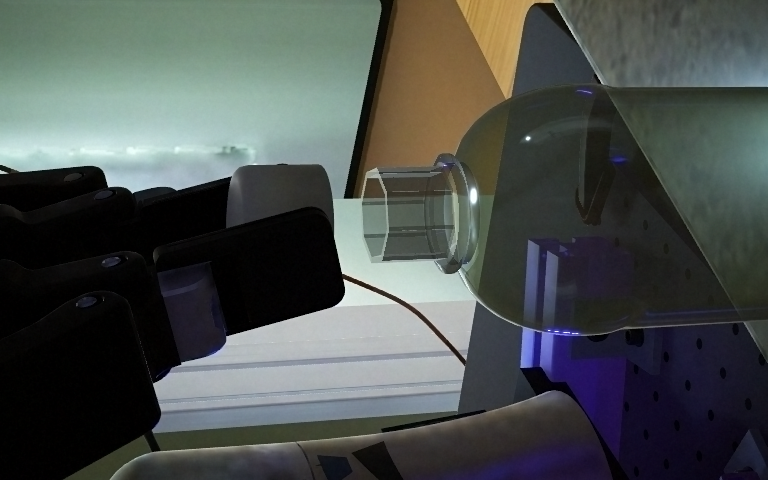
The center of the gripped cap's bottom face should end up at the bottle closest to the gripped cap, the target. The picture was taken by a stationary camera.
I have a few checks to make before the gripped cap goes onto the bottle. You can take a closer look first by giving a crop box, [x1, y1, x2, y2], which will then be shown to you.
[270, 120, 480, 330]
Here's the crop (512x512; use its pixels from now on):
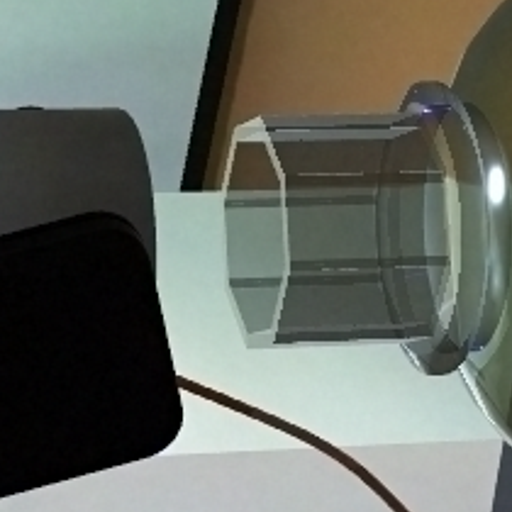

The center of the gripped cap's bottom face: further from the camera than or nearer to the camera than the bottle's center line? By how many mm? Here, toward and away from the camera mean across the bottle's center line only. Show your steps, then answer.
Leading end at [120, 259], bottle at [253, 233]
Gap along the axis ≈ 12.9 mm
Pushed straight on, it lands at [253, 255]
Its miss has a component of 0.1 px nearer to the camera
Scale that way ≈ 3.06 px/mm
Offset = 0.1 / 3.06 = 0.0 mm
Answer: 0.0 mm

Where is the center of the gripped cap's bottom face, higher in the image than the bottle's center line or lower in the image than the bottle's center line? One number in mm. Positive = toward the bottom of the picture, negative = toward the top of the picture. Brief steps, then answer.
Leading end at [120, 259], bottle at [253, 233]
Gap along the axis ≈ 12.9 mm
Pushed straight on, it lands at [253, 255]
Its miss has a component of 21.7 px toward the bottom of the picture
Scale that way ≈ 10.68 px/mm
Offset = 21.7 / 10.68 = 2.0 mm
Answer: 2.0

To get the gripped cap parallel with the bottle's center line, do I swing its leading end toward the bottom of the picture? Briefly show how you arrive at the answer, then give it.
Leading end at [120, 259]
10 mm back along its center line: [14, 259]
If it were straight, that would be at [15, 262]
The difference has a component of 3.0 px toward the top of the picture
At about 10.9 px/mm, that's 3.0 / 10.9 = 0.3 mm
Its rear end leans asin(0.3 / 10) = 2° that way, so its leading end points toward the bottom of the picture
Answer: no

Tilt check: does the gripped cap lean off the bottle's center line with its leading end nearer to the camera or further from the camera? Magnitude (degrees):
nearer, 1°

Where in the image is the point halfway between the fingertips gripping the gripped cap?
[121, 269]

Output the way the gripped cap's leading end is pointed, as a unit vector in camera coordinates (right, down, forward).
[0.96, -0.01, 0.28]
